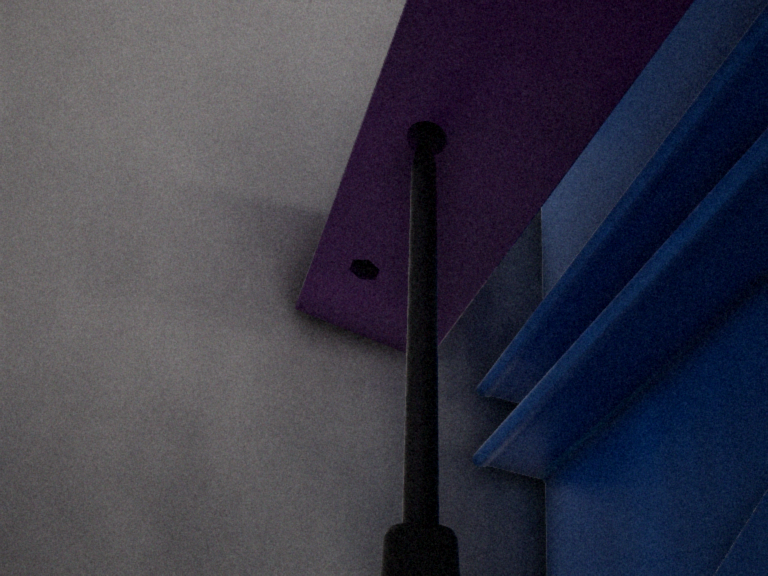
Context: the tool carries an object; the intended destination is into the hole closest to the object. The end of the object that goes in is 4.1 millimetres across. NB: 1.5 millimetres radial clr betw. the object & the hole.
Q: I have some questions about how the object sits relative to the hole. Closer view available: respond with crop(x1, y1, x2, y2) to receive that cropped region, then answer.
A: crop(300, 80, 500, 280)
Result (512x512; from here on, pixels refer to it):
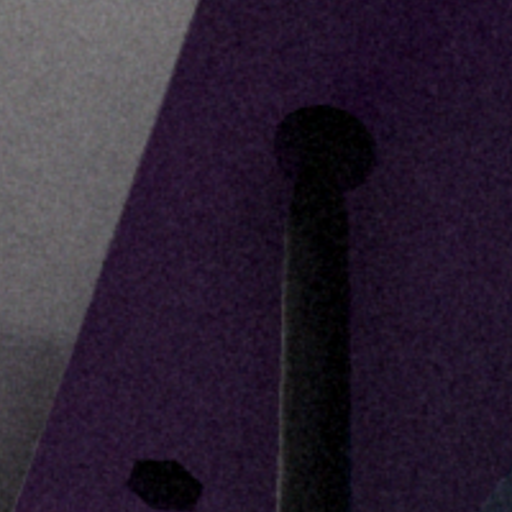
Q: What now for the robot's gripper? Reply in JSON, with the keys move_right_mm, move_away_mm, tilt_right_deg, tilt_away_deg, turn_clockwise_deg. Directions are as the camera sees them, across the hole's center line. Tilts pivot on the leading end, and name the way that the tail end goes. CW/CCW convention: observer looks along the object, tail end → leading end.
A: {"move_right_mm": 0.3, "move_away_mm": -0.3, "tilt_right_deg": -12, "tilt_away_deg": -2, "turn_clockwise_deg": 0}
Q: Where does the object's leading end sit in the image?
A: (317, 158)
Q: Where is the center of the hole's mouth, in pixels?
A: (324, 150)
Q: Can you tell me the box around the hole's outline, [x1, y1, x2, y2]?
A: [272, 105, 376, 193]
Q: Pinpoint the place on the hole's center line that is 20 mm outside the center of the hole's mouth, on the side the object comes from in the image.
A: (258, 350)
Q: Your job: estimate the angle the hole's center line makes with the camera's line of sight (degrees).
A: 37°
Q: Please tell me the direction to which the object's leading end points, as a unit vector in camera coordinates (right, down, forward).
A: [0.04, -0.80, 0.59]
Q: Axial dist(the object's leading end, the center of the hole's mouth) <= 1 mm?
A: yes
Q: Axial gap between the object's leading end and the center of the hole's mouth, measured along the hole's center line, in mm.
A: 0.7 mm
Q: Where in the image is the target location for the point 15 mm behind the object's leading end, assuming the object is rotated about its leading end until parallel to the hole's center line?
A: (268, 305)
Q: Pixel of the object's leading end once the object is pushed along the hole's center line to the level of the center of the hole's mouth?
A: (319, 152)
